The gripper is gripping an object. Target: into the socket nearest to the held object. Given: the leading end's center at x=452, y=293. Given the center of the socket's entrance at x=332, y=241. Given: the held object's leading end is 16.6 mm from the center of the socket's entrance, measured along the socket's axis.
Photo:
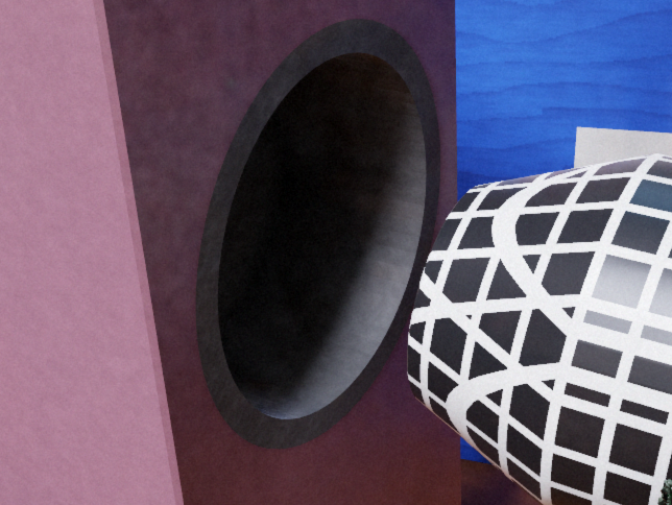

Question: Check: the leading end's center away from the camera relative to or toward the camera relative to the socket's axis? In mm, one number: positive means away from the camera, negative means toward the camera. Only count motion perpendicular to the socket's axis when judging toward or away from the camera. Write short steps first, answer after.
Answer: Leading end at x=452, y=293, socket at x=332, y=241
Gap along the axis ≈ 16.6 mm
Pushed straight in, it lands at x=326, y=261
Its miss has a component of 0.7 px toward the camera
Scale that way ≈ 4.25 px/mm
Offset = 0.7 / 4.25 = 0.2 mm
Answer: -0.2

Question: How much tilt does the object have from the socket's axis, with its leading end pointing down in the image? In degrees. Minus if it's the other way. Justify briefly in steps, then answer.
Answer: Leading end at x=452, y=293
20 mm back along its center line: x=637, y=344
If it were straight, that would be at x=631, y=340
The difference has a component of 2.4 px down in the image
At about 9.83 px/mm, that's 2.4 / 9.83 = 0.2 mm
Its tail end leans asin(0.2 / 20) = 1° that way, so its leading end points up in the image
Answer: -1

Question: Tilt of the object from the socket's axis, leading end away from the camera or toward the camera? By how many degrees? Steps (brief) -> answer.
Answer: If it were straight, the object would be seen about 66° from end-on
It's seen about 73° from end-on
Its tail end leans 73 - 66 = 7° away from the camera, so its leading end points toward the camera
Answer: toward, 7 degrees

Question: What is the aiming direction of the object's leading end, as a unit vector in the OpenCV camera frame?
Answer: [-0.82, -0.26, 0.50]

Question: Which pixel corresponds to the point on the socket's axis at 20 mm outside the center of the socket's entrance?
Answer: x=487, y=279
